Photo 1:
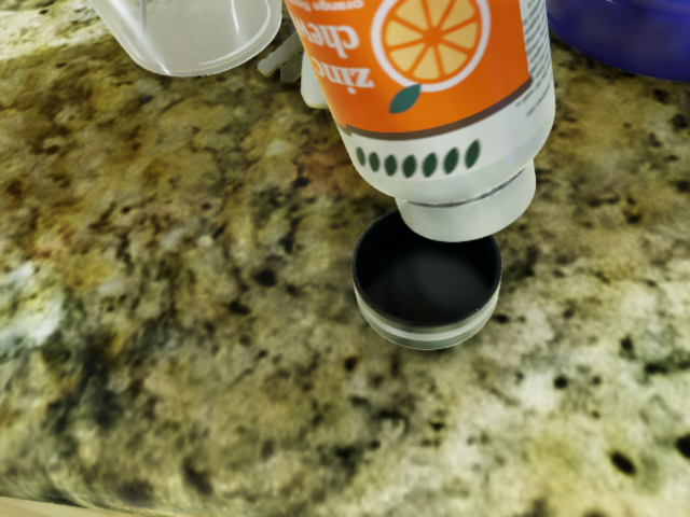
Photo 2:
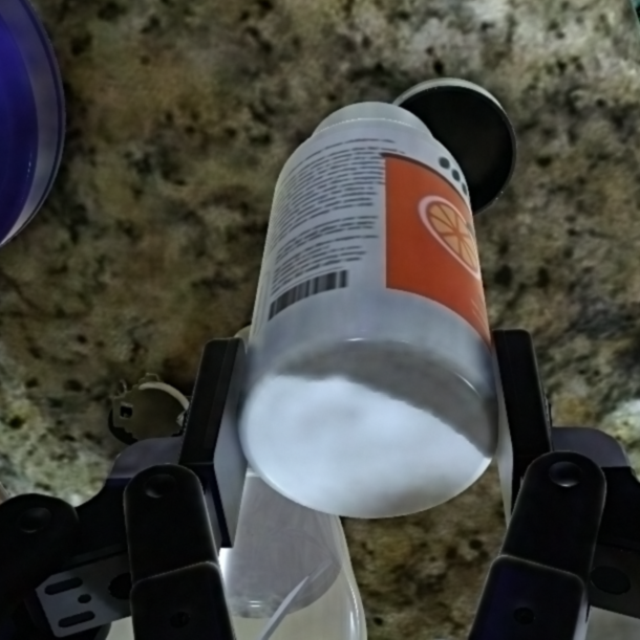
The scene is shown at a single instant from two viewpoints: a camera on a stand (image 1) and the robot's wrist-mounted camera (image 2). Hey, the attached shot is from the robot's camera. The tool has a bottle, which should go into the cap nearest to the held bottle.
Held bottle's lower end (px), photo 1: (465, 191)
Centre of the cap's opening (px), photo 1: (425, 260)
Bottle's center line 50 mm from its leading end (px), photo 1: (421, 22)
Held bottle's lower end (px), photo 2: (371, 162)
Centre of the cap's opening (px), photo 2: (446, 156)
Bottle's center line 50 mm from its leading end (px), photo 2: (370, 270)
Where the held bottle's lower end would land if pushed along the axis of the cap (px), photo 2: (372, 156)
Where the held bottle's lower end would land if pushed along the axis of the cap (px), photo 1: (464, 206)
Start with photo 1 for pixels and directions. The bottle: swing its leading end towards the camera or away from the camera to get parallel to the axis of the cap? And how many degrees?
Away, 7°
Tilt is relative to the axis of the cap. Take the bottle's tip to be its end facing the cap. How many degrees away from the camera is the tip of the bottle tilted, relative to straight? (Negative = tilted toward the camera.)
-7°
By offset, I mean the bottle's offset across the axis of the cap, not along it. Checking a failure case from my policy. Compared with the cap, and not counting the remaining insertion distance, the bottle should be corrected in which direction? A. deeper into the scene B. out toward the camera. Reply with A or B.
B
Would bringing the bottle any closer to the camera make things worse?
No
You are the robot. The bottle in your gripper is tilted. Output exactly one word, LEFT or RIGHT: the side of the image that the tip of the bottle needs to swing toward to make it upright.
LEFT
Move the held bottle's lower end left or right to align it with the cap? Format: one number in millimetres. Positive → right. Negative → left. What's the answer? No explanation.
-10.1
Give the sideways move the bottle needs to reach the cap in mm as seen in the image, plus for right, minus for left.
-10.1 mm
